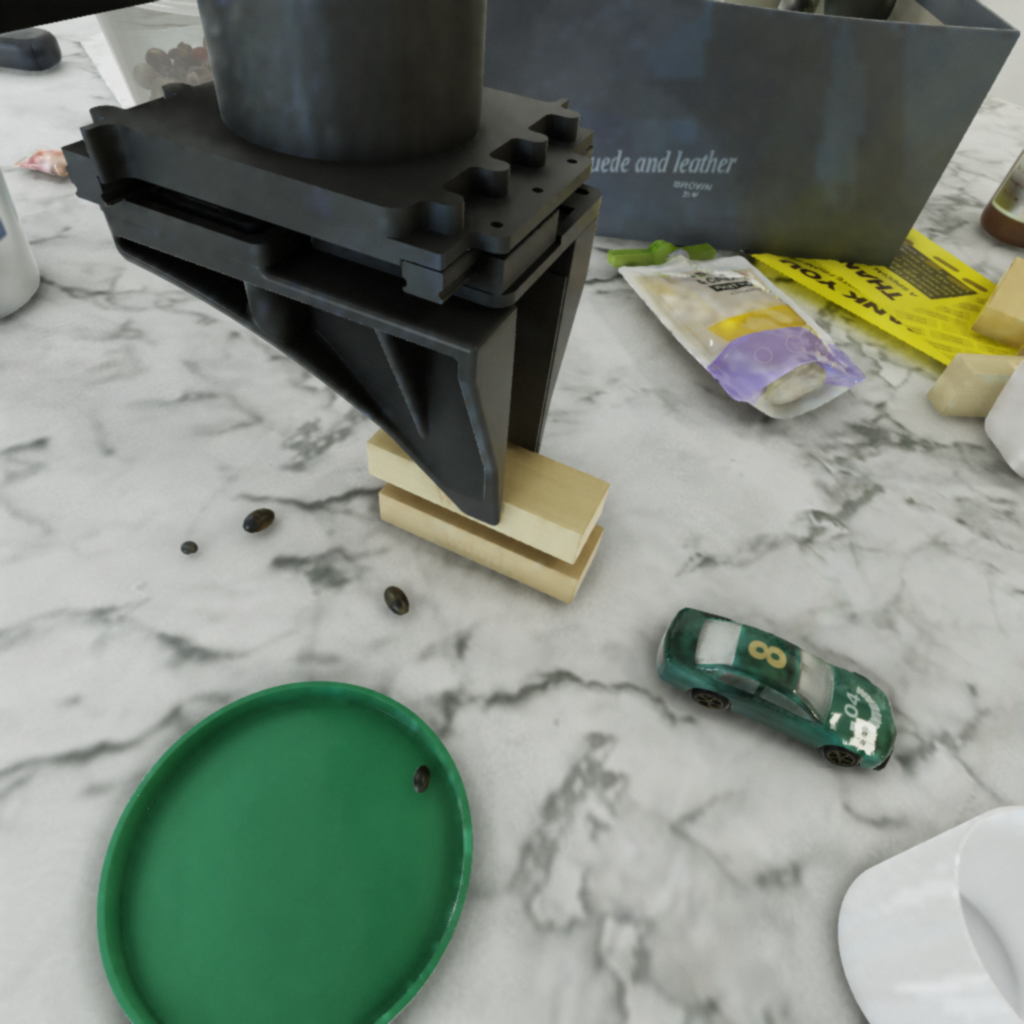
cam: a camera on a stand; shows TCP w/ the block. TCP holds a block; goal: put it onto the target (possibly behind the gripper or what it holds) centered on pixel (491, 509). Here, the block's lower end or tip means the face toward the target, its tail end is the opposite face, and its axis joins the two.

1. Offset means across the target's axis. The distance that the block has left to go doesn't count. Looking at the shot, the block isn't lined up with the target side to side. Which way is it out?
Left
